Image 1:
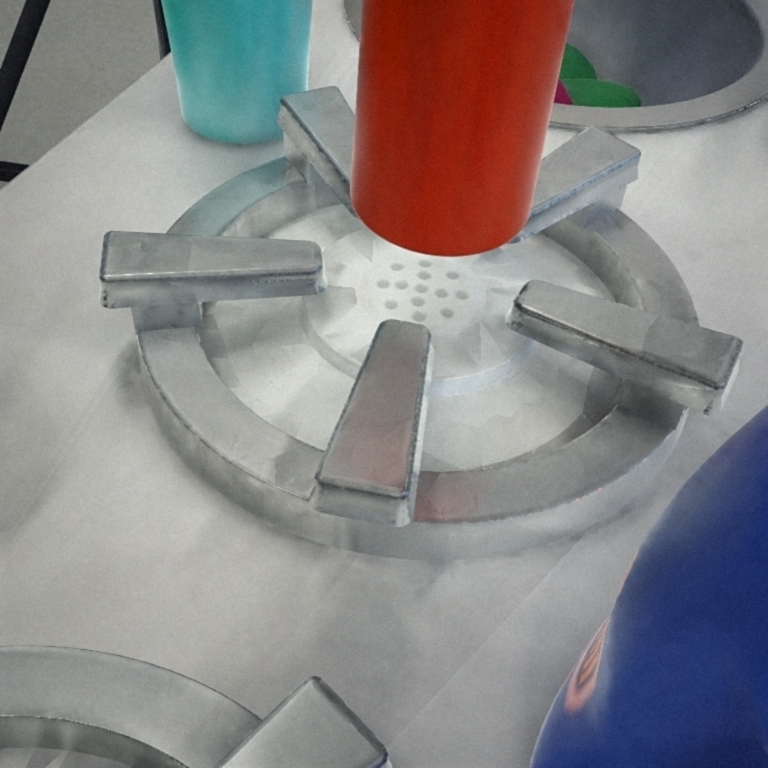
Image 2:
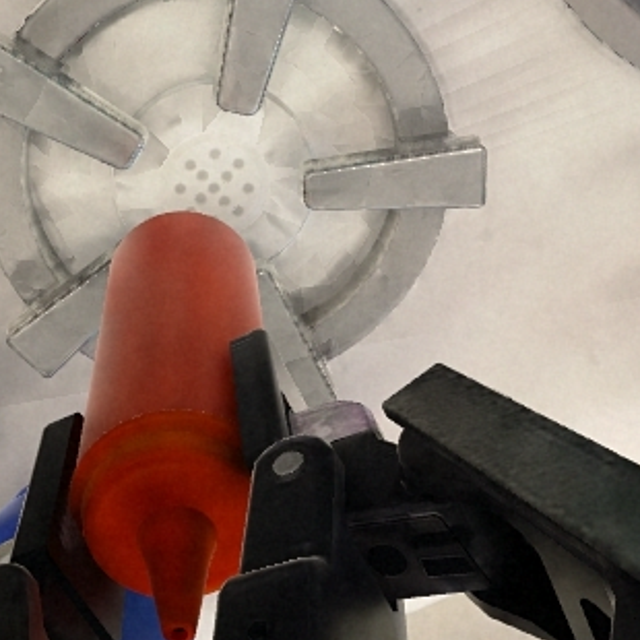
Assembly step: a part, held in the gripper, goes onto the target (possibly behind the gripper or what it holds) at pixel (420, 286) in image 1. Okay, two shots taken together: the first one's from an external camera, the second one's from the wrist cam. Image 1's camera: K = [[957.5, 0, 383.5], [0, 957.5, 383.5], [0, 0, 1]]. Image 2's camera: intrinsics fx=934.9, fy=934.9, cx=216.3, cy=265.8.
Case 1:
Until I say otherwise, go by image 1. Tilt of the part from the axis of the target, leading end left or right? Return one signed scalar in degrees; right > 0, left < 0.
-1

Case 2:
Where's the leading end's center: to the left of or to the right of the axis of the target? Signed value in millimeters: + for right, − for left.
+2.1

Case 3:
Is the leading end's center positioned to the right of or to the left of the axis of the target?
Right

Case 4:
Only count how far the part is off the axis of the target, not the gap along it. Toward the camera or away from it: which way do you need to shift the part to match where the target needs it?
Away

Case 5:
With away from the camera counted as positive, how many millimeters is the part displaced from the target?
-14.3 mm
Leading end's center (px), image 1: (439, 201)
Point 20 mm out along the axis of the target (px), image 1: (427, 216)
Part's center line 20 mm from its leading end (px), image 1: (452, 111)
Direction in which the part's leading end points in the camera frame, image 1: [-0.07, 0.68, 0.73]
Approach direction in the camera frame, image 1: [-0.05, 0.69, 0.72]
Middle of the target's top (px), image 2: (214, 186)
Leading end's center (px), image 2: (182, 277)
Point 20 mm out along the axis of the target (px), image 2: (215, 211)
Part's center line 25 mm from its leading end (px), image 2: (181, 326)
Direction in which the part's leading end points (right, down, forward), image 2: [-0.03, -0.42, 0.91]
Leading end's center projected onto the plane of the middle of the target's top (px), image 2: (184, 227)
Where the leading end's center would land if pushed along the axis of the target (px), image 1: (425, 329)

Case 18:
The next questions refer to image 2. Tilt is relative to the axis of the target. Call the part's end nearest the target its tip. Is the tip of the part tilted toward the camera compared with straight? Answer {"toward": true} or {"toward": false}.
{"toward": true}
